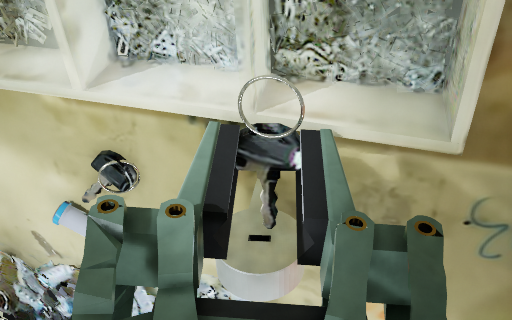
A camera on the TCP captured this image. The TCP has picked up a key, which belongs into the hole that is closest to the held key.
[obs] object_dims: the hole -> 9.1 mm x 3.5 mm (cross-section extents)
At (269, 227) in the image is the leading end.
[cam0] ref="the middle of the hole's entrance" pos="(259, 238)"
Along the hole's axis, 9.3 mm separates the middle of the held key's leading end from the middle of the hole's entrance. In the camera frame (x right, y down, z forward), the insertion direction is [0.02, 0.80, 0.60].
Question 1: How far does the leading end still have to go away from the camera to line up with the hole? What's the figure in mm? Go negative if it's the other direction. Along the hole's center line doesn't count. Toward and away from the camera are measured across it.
2.5
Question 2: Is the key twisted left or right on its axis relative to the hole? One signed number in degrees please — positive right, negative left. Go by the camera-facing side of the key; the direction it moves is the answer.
1
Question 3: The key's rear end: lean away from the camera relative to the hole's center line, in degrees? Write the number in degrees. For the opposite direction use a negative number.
-2
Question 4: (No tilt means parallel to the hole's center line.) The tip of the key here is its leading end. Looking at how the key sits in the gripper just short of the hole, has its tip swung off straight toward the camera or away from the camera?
Its tip has swung 2° away from the camera.
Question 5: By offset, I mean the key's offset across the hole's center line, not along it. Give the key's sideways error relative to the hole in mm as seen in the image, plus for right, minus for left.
+4.7 mm
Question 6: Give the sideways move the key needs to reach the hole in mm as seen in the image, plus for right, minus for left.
-4.7 mm
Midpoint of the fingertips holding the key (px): (268, 151)
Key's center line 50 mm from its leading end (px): (267, 137)
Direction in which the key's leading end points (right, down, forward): [0.03, 0.78, 0.62]
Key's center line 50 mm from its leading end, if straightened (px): (268, 134)
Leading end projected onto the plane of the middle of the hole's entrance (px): (269, 241)
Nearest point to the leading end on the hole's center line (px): (259, 223)
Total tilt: 2°
